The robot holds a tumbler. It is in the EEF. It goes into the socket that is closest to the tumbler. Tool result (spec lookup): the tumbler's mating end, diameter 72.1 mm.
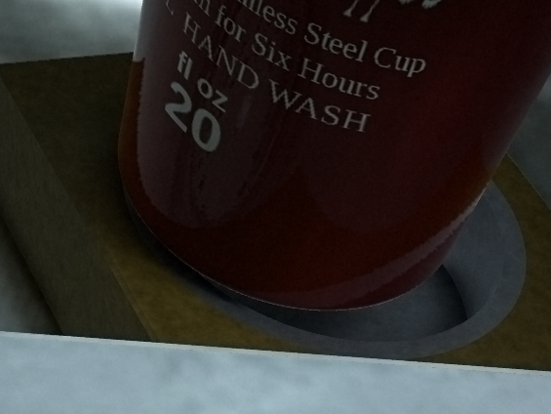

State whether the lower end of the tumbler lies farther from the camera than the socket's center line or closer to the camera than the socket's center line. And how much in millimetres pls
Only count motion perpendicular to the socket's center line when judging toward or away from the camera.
3 mm closer
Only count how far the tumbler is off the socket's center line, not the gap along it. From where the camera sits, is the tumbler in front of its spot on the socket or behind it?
in front
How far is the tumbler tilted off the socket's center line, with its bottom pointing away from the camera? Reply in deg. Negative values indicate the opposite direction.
5
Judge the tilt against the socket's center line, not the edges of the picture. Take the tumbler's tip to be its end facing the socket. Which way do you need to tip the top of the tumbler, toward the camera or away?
away
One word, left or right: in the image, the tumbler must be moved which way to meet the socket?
right
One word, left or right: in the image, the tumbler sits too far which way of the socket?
left
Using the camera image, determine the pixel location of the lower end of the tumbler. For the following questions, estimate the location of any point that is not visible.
(287, 183)
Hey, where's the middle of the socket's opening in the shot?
(326, 209)
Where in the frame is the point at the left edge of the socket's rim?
(151, 146)
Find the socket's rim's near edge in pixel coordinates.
(287, 324)
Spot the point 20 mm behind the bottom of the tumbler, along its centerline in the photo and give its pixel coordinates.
(314, 110)
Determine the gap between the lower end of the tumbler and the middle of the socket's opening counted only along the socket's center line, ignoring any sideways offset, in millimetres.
5
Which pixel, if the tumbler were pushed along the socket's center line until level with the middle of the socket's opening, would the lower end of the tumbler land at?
(281, 202)
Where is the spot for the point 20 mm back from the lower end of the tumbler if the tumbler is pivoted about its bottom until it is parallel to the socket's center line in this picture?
(315, 104)
